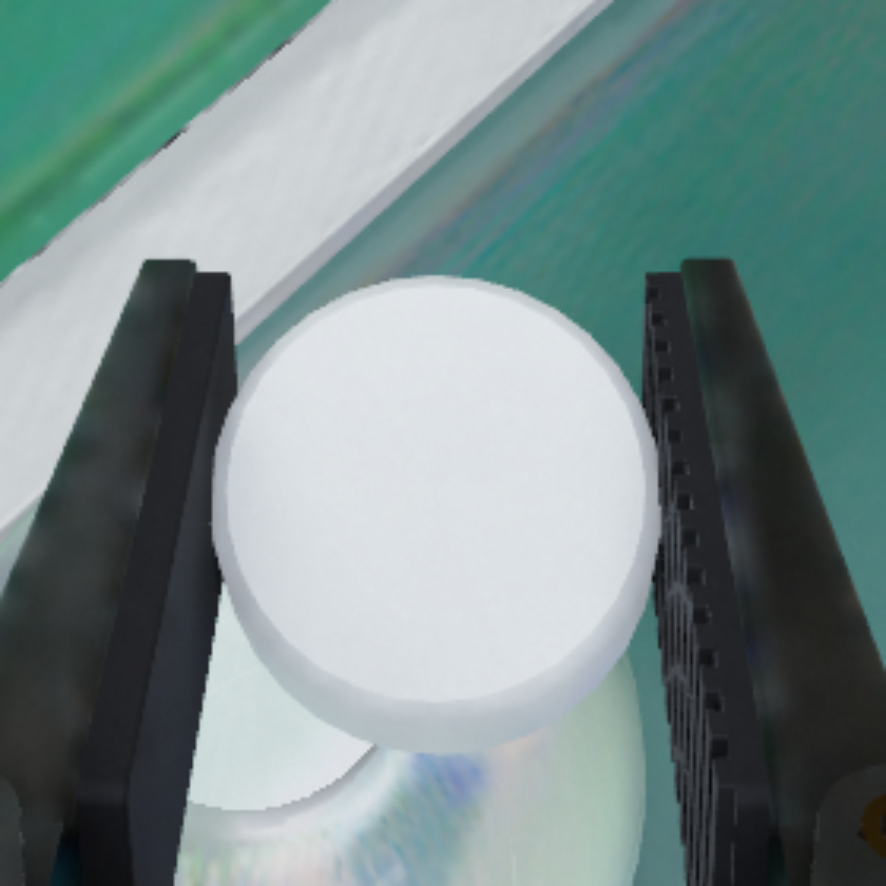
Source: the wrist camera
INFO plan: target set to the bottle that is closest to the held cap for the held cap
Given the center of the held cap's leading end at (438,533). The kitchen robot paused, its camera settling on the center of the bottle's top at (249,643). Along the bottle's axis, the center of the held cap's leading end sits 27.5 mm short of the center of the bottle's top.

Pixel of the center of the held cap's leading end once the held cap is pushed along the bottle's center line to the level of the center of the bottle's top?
(448,608)
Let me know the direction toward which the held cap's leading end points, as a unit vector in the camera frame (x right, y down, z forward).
[0.02, 0.41, 0.91]
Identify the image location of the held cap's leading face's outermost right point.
(653,531)
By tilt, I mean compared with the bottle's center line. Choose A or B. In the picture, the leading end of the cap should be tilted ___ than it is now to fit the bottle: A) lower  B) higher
A
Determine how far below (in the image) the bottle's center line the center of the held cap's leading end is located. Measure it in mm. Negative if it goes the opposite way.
-3.1
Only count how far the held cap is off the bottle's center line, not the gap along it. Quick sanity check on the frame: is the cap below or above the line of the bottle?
Above
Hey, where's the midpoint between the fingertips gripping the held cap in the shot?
(438,374)
